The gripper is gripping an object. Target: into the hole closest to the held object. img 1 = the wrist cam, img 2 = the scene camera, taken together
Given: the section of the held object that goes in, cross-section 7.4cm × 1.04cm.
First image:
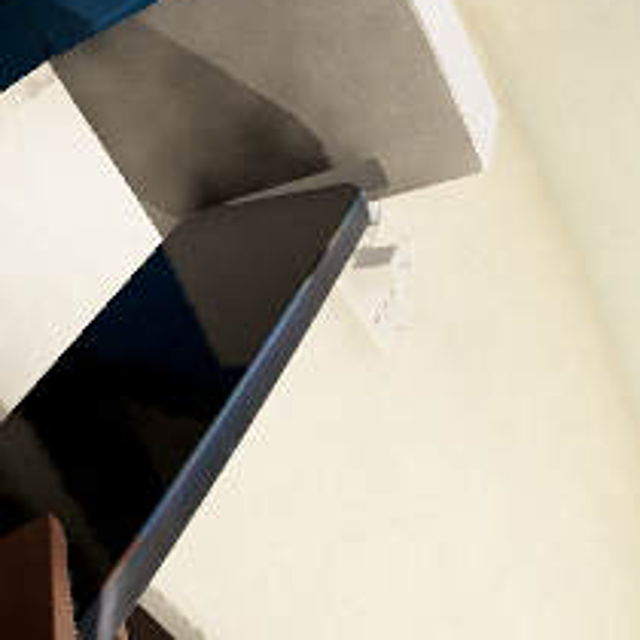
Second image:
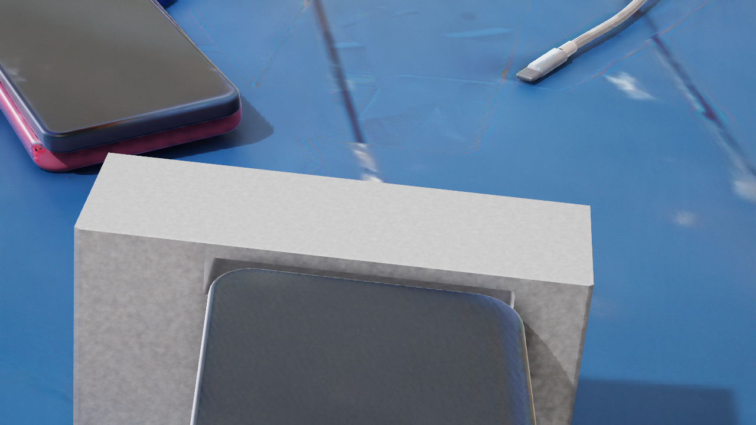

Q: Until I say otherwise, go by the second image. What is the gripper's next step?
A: Tilt the object's tail end 5.0 degrees left, pivoting on its leading end. Turn it 3.2 degrees counterclockwise, as seen from its tail end. Move the object 1.8 mm left and 1.0 mm away from the camera. Then guide it straight in.
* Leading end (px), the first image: (278, 208)
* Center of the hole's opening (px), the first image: (283, 200)
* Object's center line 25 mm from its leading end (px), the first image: (245, 251)
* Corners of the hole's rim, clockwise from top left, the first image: (189, 213), (376, 156), (390, 186), (204, 237)
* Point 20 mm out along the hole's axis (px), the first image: (263, 234)
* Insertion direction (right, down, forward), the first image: [0.42, -0.58, 0.70]
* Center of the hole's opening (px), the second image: (358, 293)
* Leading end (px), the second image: (364, 296)
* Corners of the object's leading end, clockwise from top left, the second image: (236, 263), (497, 293), (490, 329), (232, 300)
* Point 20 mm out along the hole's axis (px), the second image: (350, 338)
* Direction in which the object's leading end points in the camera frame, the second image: [0.00, -0.51, 0.86]
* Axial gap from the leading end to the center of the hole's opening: 2.6 mm
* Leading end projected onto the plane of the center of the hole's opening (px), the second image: (365, 291)
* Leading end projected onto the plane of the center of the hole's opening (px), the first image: (280, 203)
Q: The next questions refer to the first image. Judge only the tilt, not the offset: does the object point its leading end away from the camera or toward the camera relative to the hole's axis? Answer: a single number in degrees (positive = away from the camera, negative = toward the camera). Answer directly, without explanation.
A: -2.9
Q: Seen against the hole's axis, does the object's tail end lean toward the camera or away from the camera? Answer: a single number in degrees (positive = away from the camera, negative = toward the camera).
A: 2.9
